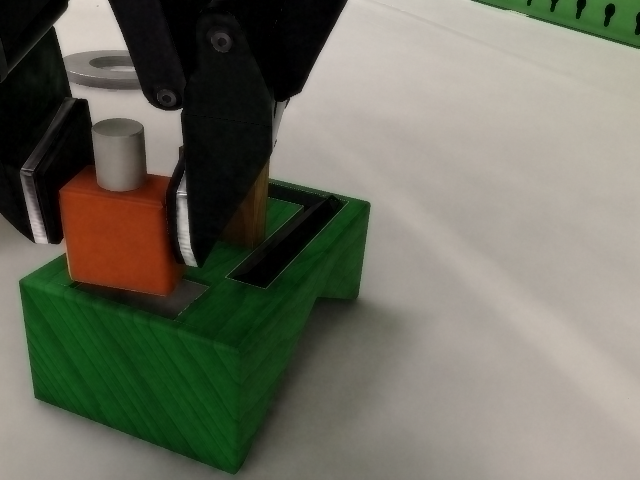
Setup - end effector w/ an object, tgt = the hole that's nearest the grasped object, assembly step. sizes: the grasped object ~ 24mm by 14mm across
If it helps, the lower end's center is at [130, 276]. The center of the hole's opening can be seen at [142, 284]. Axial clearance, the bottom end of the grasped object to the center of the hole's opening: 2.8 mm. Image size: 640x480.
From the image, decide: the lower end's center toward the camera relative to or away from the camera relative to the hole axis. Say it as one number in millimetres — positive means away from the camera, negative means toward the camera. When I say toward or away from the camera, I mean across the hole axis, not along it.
-0.6
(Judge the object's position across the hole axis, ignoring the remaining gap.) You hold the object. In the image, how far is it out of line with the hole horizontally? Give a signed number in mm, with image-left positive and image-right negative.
+2.5 mm
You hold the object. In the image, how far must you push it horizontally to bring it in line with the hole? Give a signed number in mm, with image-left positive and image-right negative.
-2.5 mm
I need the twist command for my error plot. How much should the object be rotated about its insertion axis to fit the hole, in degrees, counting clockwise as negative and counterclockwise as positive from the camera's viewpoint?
-12.2°
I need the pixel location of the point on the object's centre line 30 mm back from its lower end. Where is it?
[120, 154]
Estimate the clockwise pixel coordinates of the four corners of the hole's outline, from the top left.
[70, 286], [116, 255], [211, 283], [172, 318]
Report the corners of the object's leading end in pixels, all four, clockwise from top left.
[95, 253], [189, 268], [169, 301], [68, 284]
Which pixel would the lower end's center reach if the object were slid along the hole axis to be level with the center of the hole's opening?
[131, 286]
